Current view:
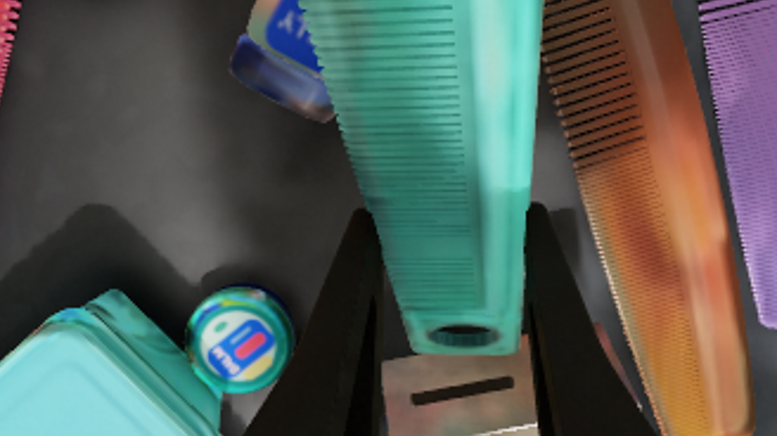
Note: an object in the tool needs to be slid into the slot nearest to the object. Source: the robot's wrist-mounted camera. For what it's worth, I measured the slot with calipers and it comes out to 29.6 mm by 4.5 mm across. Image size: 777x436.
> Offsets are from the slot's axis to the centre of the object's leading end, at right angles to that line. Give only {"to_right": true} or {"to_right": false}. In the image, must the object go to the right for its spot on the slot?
{"to_right": false}
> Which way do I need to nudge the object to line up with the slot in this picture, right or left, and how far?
Left, 3 mm
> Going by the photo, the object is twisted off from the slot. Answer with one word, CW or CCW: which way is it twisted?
CW
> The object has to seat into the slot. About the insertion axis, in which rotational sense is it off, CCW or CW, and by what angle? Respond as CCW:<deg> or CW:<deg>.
CW:12
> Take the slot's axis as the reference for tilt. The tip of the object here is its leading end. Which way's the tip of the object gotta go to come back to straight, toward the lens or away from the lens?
Toward
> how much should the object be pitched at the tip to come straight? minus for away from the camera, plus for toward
+26°
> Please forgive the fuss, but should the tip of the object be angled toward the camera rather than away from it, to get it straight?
Yes
